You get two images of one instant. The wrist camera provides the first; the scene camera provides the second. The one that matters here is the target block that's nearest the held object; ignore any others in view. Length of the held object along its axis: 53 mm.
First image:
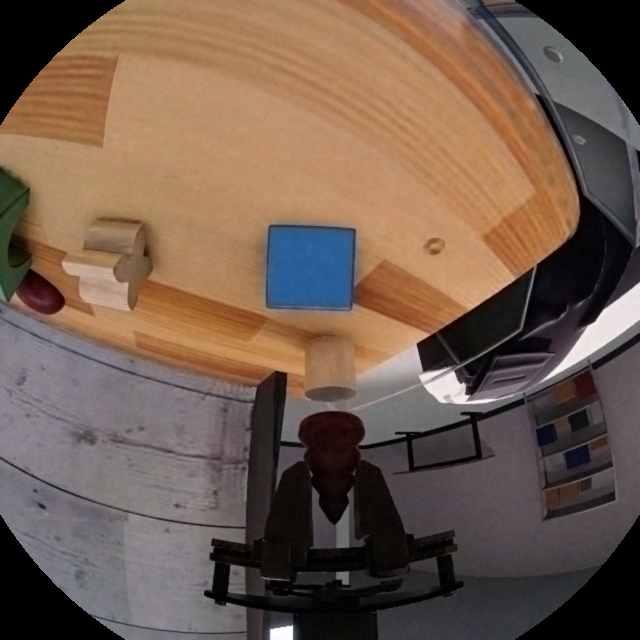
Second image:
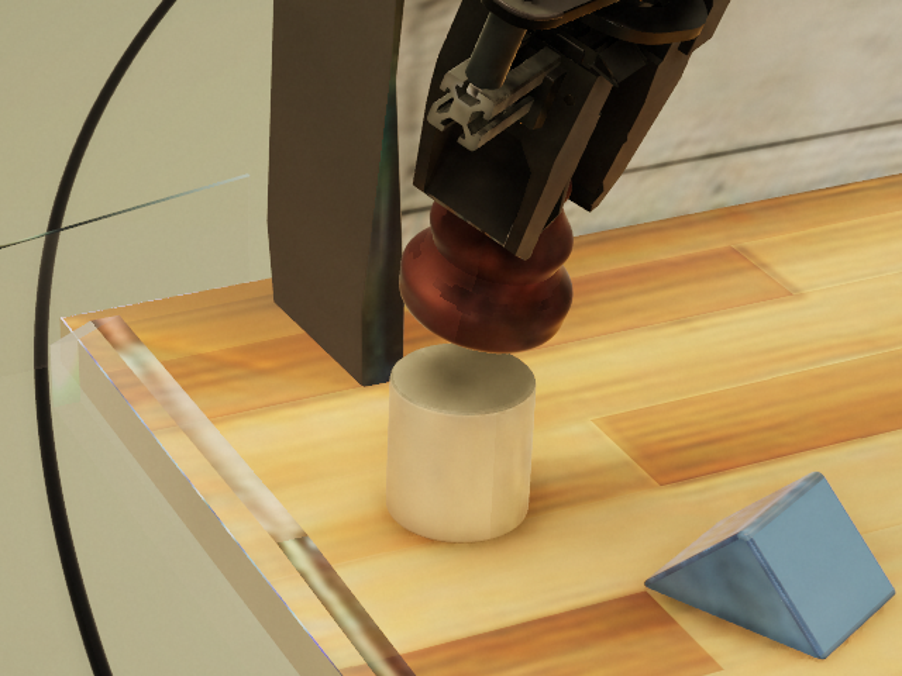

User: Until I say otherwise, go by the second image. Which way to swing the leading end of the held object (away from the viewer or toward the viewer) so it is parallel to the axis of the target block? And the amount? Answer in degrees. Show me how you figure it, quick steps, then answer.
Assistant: Leading end at (477, 311)
10 mm back along its center line: (489, 269)
If it were straight, that would be at (479, 265)
The difference has a component of 2.7 px toward the viewer
At about 2.39 px/mm, that's 2.7 / 2.39 = 1.1 mm
Its tail end leans asin(1.1 / 10) = 6° that way, so its leading end points away from the viewer
Answer: 6 deg toward

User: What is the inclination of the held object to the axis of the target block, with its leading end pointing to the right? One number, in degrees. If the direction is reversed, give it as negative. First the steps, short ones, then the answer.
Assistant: Leading end at (477, 311)
10 mm back along its center line: (489, 269)
If it were straight, that would be at (479, 265)
The difference has a component of 10.0 px to the right
At about 5.27 px/mm, that's 10.0 / 5.27 = 1.9 mm
Its tail end leans asin(1.9 / 10) = 11° that way, so its leading end points to the left
Answer: -11

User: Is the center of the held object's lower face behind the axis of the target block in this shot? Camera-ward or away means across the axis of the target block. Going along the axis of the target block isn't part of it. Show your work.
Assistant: The second image: leading end at (477, 311), target block at (463, 376)
The first image: leading end at (331, 421), target block at (330, 395)
Let g be the gap along the axis, d the offset away from the second image's camera, and s the offset to the right in the second image
s ≈ 2.1 mm
In the second image it looks 12.5 mm out along the axis: 0.87 g + 0.49 d = 12.5
In the first image it looks -0.1 mm across the axis (right is positive): -0.89 d - 0.46 s = -0.1
Solving: g = 14.9 mm, d = -1.0 mm
Answer: No
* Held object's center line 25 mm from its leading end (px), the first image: (332, 468)
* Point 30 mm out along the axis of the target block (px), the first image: (331, 450)
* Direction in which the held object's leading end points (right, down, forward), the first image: [-0.01, -0.69, 0.73]
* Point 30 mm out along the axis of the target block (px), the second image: (470, 238)
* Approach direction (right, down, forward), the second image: [-0.04, 0.88, 0.48]
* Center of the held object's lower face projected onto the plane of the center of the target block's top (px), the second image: (474, 379)
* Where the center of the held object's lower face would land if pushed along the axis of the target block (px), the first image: (330, 394)
